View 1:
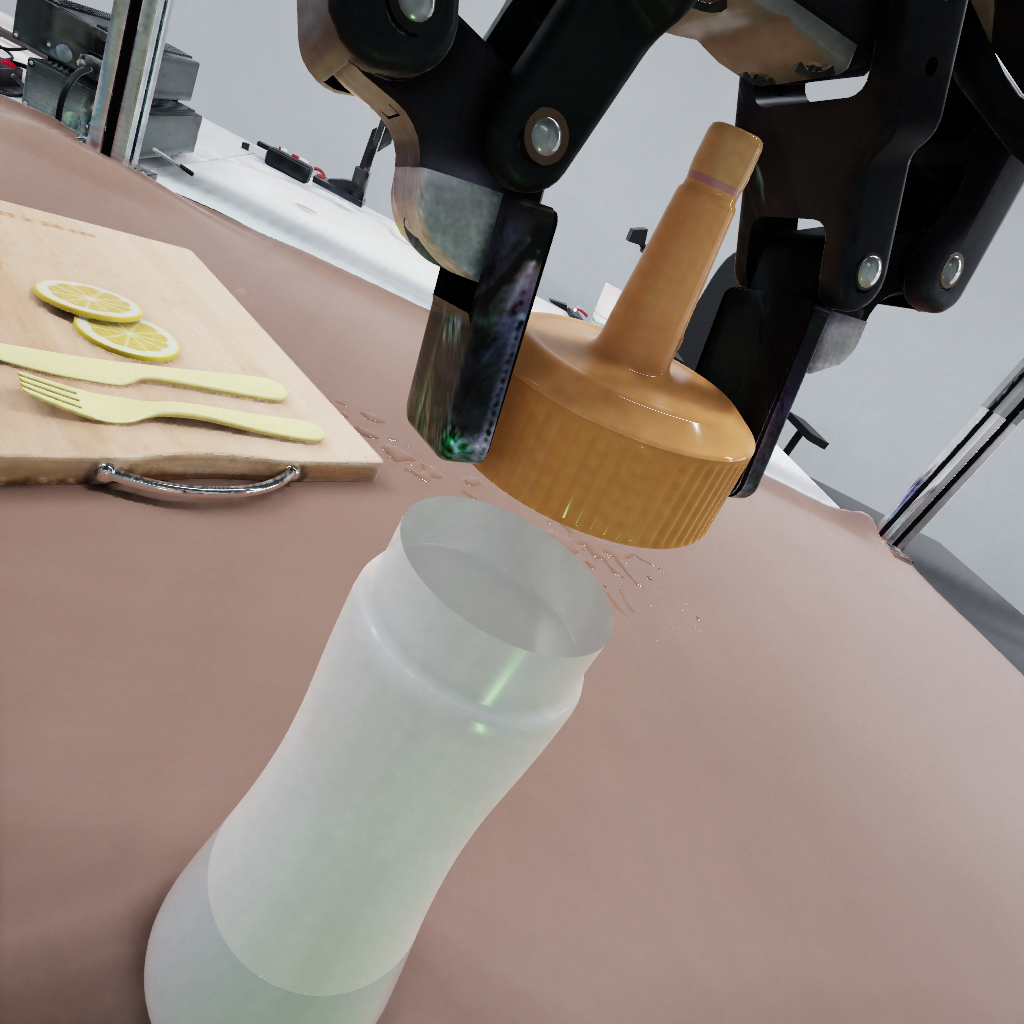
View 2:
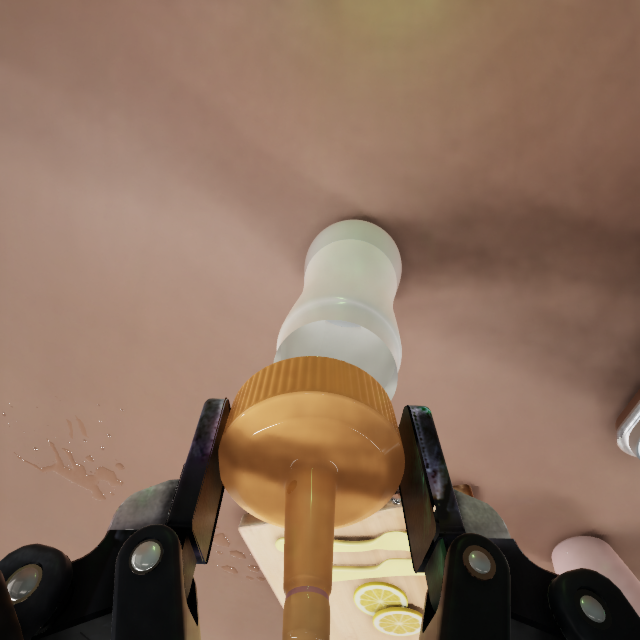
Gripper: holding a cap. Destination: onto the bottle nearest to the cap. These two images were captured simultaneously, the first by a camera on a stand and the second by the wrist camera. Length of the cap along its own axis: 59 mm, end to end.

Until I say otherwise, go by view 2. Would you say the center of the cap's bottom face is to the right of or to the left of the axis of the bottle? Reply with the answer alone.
Left

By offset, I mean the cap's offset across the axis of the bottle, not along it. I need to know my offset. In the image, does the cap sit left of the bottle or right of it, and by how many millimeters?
Left of it, 4.1 mm

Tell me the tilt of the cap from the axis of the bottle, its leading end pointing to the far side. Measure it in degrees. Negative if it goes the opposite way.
0

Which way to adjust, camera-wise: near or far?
Near.

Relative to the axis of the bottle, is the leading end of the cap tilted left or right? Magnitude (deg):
7 degrees left

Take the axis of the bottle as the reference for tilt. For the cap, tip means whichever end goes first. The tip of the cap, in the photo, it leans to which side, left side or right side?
left

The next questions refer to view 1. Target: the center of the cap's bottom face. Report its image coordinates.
[580, 463]

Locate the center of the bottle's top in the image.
[481, 616]

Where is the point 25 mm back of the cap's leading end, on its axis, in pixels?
[638, 342]

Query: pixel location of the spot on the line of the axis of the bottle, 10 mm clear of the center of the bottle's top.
[503, 581]

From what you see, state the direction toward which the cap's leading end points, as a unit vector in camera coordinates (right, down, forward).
[-0.35, 0.81, 0.47]

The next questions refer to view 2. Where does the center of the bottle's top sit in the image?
[337, 359]

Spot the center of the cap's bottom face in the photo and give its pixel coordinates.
[312, 426]

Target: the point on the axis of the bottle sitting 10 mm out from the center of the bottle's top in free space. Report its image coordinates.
[334, 371]

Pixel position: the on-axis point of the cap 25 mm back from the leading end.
[310, 490]

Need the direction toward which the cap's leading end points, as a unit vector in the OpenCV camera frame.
[0.00, -0.42, 0.91]

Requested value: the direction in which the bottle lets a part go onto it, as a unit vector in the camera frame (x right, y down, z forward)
[0.13, -0.40, 0.91]

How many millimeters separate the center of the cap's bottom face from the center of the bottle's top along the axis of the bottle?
37.7 mm

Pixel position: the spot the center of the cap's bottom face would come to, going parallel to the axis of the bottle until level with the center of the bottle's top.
[325, 366]

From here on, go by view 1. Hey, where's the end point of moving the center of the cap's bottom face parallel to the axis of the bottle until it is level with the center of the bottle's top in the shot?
[492, 605]

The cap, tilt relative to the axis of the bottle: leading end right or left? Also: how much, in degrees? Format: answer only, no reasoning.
6 degrees right

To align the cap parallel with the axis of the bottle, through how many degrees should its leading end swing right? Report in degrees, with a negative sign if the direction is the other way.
-6
